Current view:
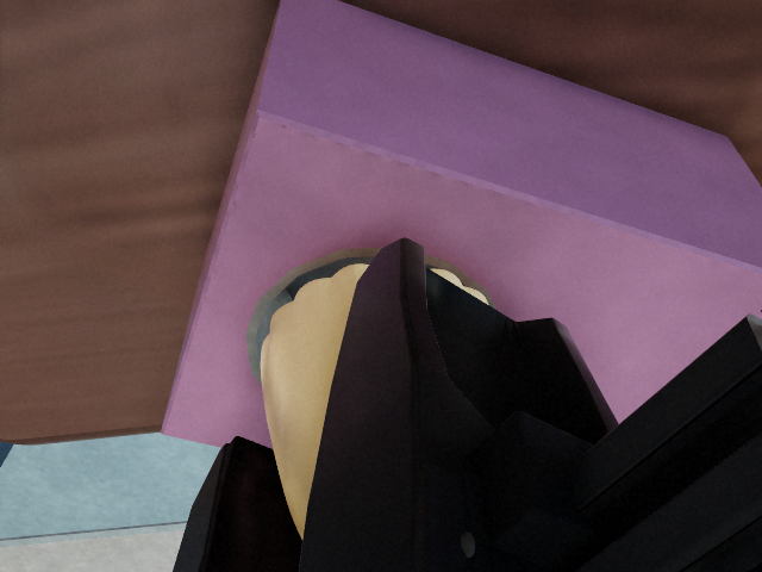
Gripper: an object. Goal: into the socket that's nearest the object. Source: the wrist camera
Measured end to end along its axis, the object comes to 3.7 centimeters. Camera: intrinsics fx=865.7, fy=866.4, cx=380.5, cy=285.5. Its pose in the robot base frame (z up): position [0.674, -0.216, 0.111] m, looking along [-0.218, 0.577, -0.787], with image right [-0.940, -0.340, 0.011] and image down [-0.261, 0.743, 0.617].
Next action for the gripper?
Swing the object's tail end 4° left and 3° to the near side, pivoting on its leading end. Shift the object 1 mm left and 3 mm to the far side. Then guide it straight in.
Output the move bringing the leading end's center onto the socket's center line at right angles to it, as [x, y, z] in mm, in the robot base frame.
[-0.3, 2.9, 0.0]
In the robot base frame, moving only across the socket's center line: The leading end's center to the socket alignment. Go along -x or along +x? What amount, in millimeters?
0 mm
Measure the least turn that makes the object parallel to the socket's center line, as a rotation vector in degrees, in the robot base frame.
[1, 5, 0]
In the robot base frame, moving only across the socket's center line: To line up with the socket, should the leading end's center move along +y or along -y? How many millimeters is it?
3 mm +y
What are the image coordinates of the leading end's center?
(381, 350)
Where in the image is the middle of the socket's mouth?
(376, 353)
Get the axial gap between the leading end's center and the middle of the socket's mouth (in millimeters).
2
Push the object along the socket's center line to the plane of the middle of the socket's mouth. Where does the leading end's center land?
(381, 337)
